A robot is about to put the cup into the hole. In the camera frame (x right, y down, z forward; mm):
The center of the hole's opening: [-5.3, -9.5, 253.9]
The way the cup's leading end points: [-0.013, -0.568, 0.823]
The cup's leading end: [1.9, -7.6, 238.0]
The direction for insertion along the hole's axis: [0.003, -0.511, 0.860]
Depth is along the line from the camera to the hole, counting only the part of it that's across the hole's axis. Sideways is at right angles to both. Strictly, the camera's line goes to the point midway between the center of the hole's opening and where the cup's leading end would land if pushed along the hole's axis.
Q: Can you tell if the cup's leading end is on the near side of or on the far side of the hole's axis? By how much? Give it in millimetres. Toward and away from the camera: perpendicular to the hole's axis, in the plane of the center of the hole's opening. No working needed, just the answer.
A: Near side, 7 mm

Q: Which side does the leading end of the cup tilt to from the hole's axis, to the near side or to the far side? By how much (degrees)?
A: Near side, 4°

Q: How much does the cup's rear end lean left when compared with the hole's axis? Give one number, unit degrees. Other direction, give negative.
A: -1

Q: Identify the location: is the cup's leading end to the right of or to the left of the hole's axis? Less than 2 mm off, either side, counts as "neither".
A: Right
